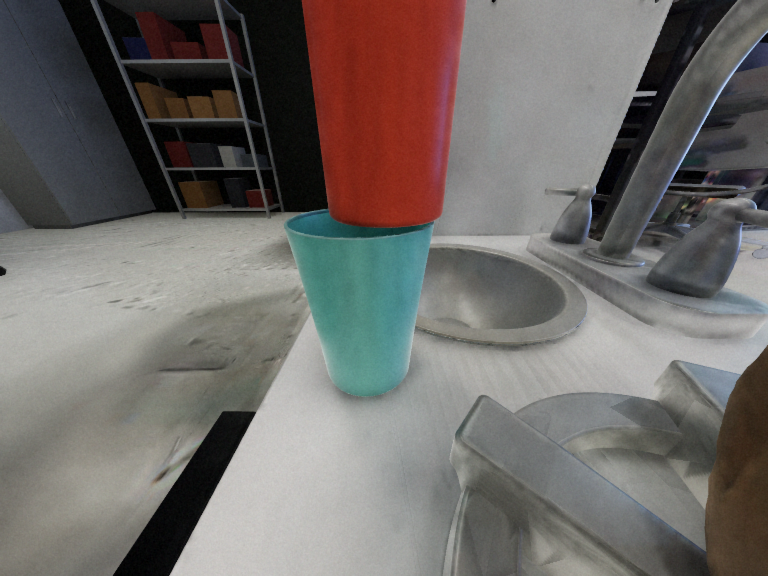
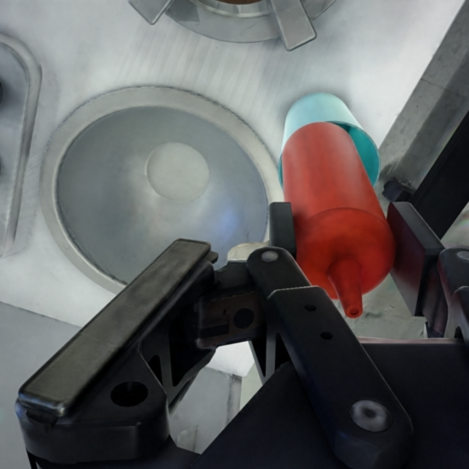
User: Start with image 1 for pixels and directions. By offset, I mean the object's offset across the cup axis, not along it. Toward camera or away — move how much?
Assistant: 6 mm away from the camera.

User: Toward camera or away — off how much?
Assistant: 6 mm toward the camera.

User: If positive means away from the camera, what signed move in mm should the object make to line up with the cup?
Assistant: +6 mm

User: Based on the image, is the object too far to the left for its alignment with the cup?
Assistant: No

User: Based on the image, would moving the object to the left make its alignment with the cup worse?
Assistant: No

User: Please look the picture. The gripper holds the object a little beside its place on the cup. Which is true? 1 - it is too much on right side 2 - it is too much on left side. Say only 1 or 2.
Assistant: 1
